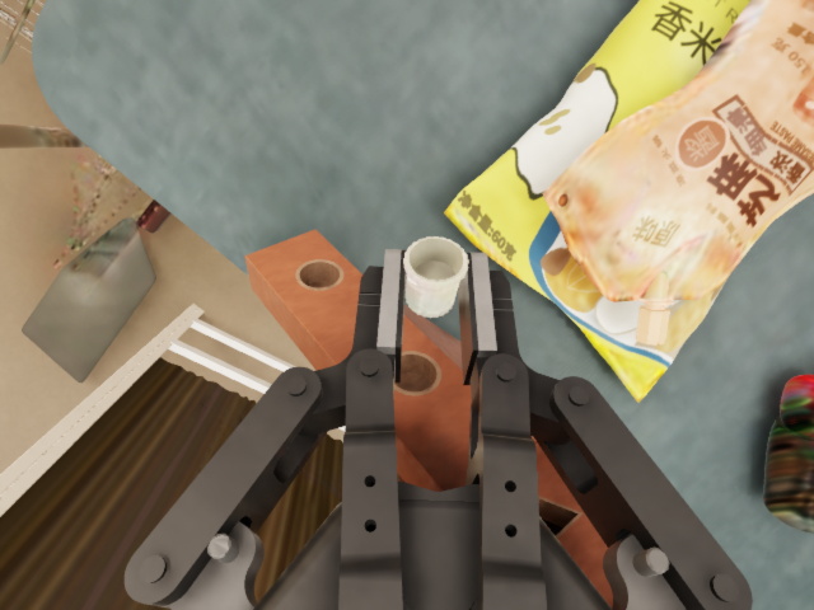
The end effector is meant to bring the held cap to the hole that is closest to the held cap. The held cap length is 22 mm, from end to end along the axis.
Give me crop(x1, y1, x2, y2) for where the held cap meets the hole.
crop(260, 200, 510, 450)
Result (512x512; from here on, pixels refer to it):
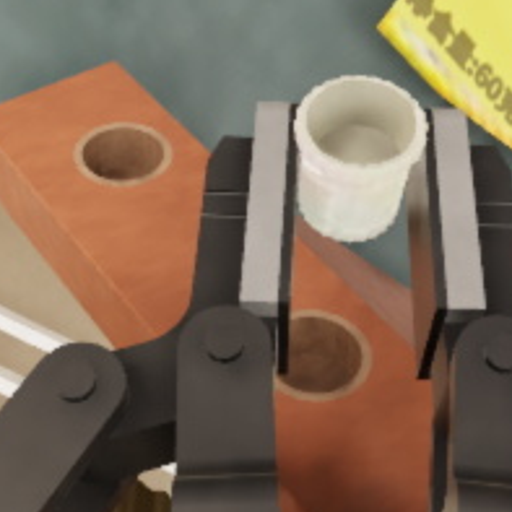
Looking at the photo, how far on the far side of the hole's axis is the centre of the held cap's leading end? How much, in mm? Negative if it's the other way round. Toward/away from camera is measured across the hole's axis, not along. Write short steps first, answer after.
Leading end at (347, 206), hole at (313, 353)
Gap along the axis ≈ 34.9 mm
Pushed straight in, it lands at (331, 337)
Its miss has a component of 17.7 px away from the camera
Scale that way ≈ 4.19 px/mm
Offset = 17.7 / 4.19 = 4.2 mm
So: 4.2
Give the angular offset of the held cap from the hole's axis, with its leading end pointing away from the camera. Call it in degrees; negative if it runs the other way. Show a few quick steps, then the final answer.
If it were straight, the held cap would be seen about 46° from end-on
It's seen about 36° from end-on
Its back end leans 46 - 36 = 10° towards the camera, so its leading end points away from the camera
So: 10
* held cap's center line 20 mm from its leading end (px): (355, 128)
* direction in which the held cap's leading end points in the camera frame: [-0.03, 0.58, 0.82]
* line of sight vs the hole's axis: 38°
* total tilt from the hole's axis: 10°
